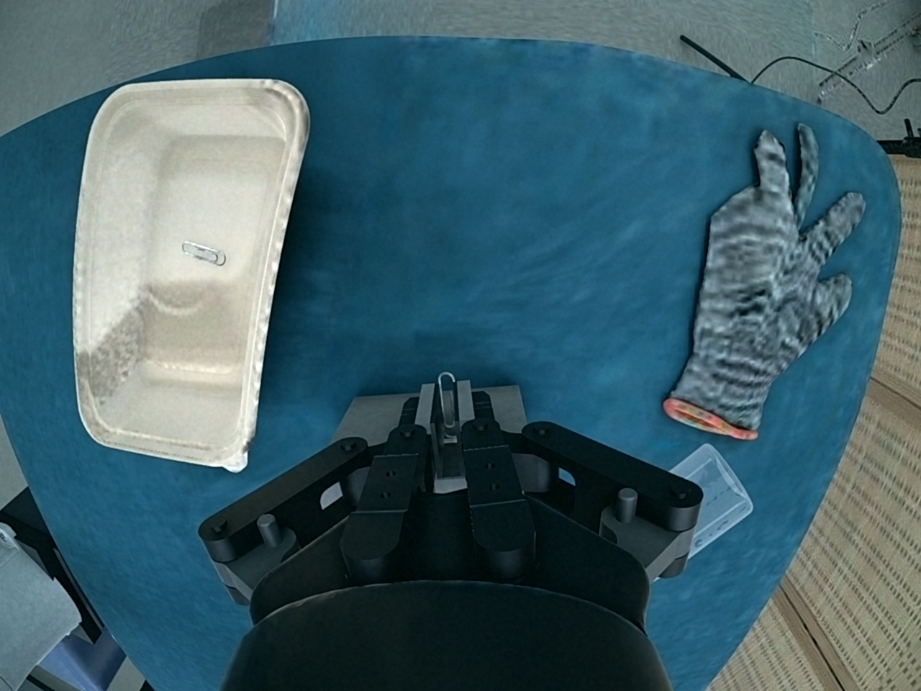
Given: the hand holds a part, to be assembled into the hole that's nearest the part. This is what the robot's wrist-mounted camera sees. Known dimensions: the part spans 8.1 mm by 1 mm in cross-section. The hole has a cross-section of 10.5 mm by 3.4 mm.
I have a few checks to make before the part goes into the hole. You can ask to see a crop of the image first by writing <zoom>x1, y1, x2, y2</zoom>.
<zoom>410, 370, 510, 470</zoom>
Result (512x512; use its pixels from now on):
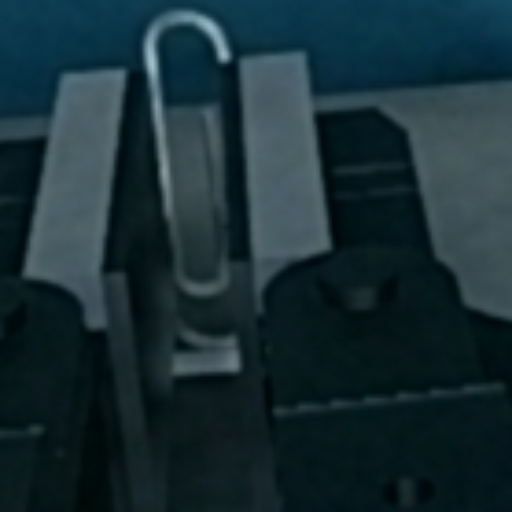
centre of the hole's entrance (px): (196, 362)
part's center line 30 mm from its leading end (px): (177, 11)

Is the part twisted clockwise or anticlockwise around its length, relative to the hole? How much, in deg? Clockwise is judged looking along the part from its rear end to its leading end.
clockwise, 13°

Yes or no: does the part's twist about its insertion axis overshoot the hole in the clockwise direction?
Yes
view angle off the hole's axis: 60°

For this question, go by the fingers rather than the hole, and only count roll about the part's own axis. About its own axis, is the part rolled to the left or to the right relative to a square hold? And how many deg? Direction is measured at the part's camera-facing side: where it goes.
left, 16°

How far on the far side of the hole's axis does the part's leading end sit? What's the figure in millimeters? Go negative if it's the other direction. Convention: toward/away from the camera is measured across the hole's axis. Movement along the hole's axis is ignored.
0
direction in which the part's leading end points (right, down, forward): [0.09, 0.95, 0.30]

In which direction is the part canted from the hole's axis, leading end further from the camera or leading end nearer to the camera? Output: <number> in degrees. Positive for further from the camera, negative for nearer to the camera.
-1

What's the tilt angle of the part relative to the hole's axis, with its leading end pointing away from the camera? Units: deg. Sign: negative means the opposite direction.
-1
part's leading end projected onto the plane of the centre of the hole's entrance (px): (214, 359)
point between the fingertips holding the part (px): (196, 214)

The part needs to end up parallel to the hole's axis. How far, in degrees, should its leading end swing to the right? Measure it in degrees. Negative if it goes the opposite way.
1
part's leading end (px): (213, 348)
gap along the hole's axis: 1 mm
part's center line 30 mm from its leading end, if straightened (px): (173, 14)
